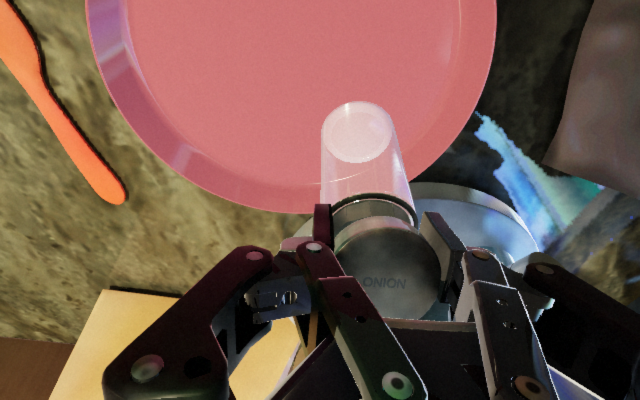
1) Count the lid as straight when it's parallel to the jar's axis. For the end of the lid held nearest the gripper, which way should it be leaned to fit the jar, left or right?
left
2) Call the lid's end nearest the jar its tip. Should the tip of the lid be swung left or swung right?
It should be swung right.
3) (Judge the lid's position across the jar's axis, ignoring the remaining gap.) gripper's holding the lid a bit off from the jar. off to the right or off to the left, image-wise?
to the right
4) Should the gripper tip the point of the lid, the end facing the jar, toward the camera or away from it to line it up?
Toward the camera
